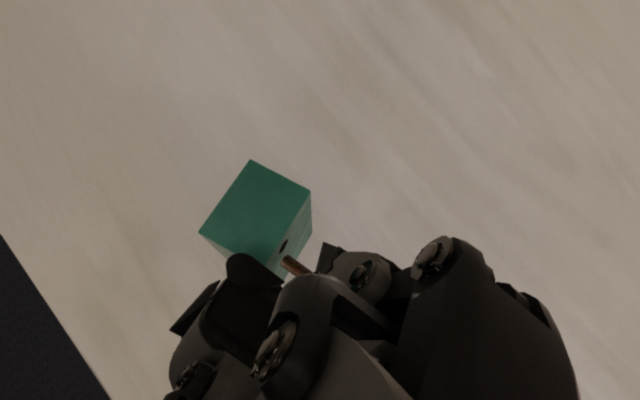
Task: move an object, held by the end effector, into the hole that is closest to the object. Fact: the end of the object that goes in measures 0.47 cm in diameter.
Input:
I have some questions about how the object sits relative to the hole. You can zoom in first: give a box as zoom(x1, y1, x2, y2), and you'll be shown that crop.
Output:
zoom(240, 220, 340, 320)
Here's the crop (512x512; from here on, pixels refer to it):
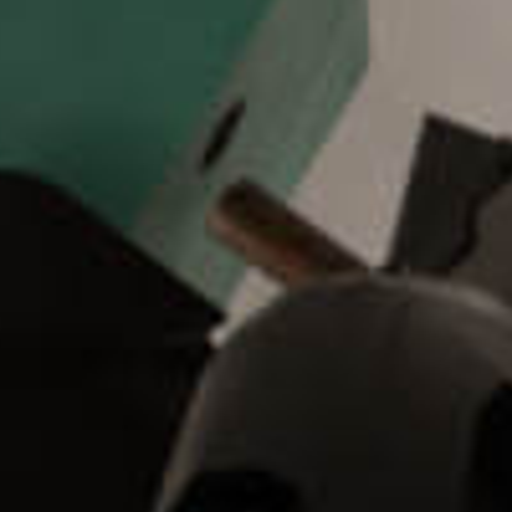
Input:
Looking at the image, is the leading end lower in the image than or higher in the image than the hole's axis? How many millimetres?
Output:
4.1 mm lower
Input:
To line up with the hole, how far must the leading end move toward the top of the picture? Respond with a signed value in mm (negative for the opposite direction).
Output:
4.1
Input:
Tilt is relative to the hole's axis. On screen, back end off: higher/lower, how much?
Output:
Lower, 6°
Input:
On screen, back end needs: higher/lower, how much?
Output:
Higher, 6°
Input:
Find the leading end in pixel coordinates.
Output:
(223, 201)
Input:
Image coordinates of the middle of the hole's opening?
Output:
(222, 135)
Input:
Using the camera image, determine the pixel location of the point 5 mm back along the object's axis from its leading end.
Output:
(278, 241)
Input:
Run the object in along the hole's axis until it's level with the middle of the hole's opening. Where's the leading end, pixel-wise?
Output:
(192, 184)
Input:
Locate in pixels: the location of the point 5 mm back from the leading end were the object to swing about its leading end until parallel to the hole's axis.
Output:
(283, 235)
